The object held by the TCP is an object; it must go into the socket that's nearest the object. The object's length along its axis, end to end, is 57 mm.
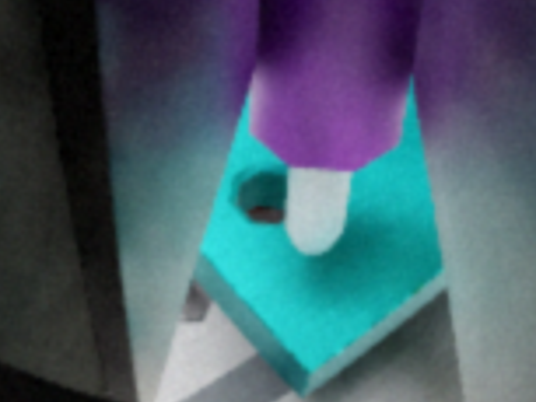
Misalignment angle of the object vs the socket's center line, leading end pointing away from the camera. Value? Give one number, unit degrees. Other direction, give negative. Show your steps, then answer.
Leading end at (312, 242)
30 mm back along its center line: (329, 82)
If it were straight, that would be at (336, 125)
The difference has a component of 45.9 px away from the camera
At about 6.73 px/mm, that's 45.9 / 6.73 = 6.8 mm
Its upper end leans asin(6.8 / 30) = 13° that way, so its leading end points towards the camera
=> -13
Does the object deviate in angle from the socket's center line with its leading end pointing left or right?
right
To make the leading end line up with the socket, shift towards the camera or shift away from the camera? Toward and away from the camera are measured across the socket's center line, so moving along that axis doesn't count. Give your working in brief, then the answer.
Leading end at (312, 242), socket at (269, 193)
Gap along the axis ≈ 2.6 mm
Pushed straight in, it lands at (310, 249)
Its miss has a component of 50.3 px towards the camera
Scale that way ≈ 5.76 px/mm
Offset = 50.3 / 5.76 = 8.7 mm
=> away
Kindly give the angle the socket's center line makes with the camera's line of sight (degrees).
30 degrees
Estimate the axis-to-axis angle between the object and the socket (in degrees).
13 degrees
